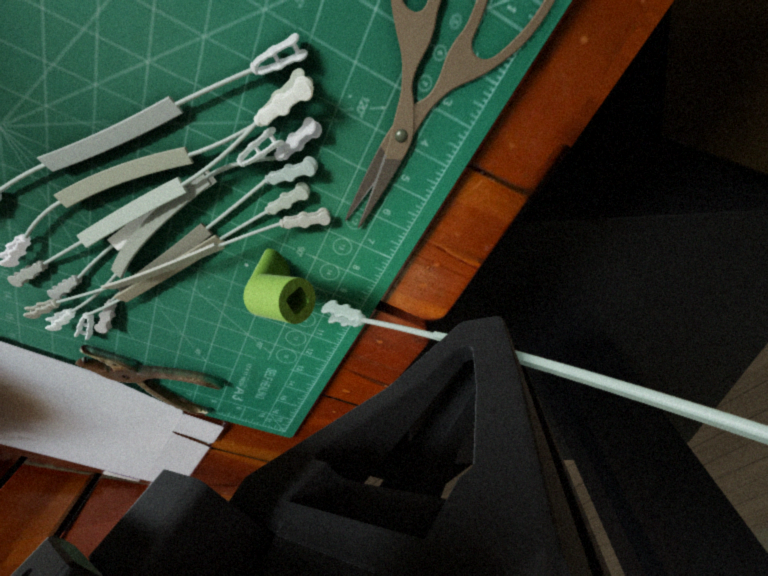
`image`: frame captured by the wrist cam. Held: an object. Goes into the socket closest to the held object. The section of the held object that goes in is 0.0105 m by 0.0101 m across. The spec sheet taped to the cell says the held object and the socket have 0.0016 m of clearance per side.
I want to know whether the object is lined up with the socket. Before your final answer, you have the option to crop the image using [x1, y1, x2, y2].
[260, 230, 400, 370]
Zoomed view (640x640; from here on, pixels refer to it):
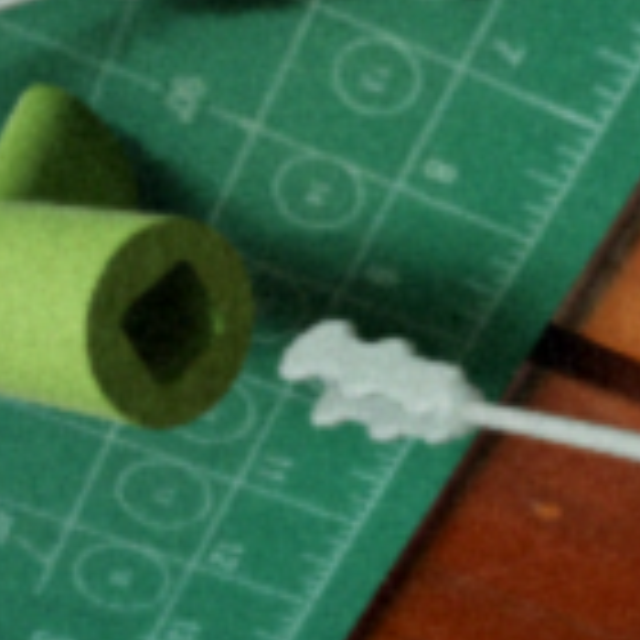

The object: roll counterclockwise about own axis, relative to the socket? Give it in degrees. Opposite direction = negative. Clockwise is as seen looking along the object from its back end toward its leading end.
0.9

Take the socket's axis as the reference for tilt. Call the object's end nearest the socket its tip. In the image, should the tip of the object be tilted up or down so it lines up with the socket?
down

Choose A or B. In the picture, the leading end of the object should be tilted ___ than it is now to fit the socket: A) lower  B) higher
A

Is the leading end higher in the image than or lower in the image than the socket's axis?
lower

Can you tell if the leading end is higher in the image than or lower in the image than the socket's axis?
lower

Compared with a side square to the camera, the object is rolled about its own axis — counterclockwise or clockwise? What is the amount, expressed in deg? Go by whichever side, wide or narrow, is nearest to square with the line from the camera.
34.2° clockwise

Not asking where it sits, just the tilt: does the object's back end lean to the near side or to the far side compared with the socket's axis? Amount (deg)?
11.2° to the near side

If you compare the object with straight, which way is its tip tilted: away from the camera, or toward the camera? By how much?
Away from the camera, 11.2 degrees
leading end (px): [314, 368]
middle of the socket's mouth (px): [174, 324]
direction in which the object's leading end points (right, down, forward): [-0.65, -0.13, 0.75]

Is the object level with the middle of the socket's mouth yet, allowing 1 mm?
no
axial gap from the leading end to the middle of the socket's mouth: 28 mm
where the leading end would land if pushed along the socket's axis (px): [170, 342]
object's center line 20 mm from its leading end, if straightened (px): [434, 389]
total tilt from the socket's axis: 12.0°
